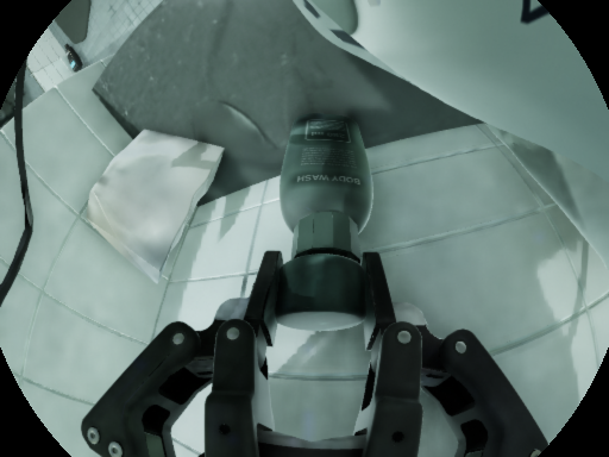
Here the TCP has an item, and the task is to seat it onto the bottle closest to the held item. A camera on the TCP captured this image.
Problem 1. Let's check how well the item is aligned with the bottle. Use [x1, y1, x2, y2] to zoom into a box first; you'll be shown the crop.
[250, 200, 410, 360]
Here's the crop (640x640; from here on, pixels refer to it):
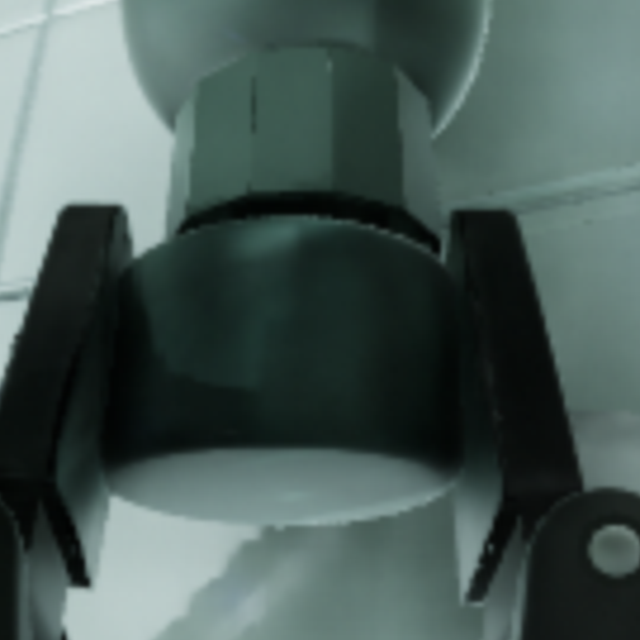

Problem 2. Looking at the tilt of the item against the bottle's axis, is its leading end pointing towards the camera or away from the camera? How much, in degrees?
Away, 0.6 degrees

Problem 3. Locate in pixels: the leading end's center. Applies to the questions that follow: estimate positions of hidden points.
(288, 290)

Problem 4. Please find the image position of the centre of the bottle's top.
(303, 265)

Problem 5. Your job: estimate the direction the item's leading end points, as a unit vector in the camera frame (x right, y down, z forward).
[0.06, -0.79, 0.62]

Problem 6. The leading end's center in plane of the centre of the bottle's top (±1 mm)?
No

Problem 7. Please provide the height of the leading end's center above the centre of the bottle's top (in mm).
4.4 mm

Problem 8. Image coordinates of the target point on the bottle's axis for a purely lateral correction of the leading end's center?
(303, 299)

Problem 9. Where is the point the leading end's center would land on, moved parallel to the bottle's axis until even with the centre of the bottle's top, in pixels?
(288, 255)
